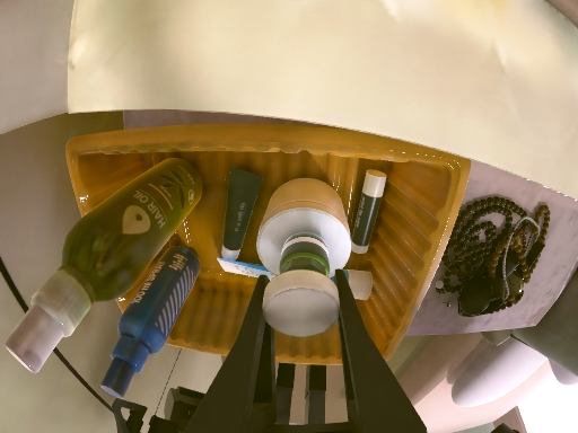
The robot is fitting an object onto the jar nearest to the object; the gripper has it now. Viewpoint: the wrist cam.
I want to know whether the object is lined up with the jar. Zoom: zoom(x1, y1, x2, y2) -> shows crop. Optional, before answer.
zoom(190, 140, 390, 340)
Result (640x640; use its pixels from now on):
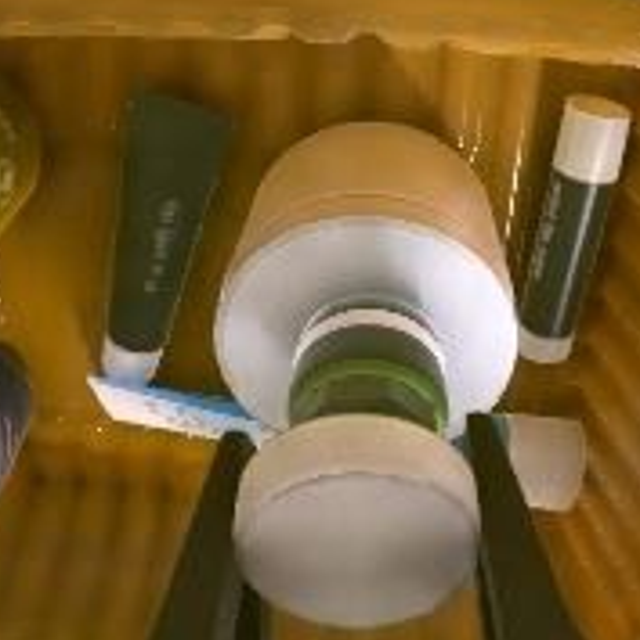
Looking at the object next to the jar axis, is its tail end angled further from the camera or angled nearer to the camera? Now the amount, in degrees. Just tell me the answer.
nearer, 2 deg
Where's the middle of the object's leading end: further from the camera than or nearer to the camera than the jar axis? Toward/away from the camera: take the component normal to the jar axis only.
nearer
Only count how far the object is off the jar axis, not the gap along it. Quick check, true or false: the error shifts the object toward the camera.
True
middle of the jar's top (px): (365, 455)
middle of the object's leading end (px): (358, 504)
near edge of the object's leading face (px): (363, 409)
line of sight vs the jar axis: 42 deg
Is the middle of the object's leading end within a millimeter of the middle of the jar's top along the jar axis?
no
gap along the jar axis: 28.2 mm
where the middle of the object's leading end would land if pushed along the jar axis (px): (366, 379)
